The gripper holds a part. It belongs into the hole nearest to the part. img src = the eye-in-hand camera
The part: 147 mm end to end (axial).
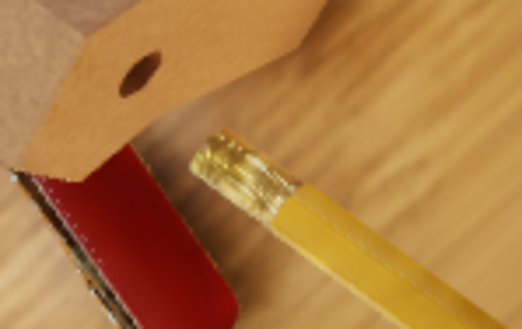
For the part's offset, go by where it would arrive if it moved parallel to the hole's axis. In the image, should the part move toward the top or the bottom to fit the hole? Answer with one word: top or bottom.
top

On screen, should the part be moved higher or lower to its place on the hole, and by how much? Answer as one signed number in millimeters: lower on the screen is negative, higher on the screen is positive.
+3 mm

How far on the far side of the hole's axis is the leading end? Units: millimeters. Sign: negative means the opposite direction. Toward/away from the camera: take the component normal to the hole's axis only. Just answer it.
-6

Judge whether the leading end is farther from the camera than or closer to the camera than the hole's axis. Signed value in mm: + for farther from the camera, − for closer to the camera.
-6

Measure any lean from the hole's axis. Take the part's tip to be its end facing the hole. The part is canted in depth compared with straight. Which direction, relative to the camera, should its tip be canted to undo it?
Toward the camera

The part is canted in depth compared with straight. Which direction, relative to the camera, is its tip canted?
Away from the camera
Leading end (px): (210, 149)
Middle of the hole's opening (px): (140, 74)
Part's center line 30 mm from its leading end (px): (391, 281)
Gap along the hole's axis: 16 mm
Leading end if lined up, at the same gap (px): (232, 140)
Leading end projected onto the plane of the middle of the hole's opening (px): (113, 79)
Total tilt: 8 degrees
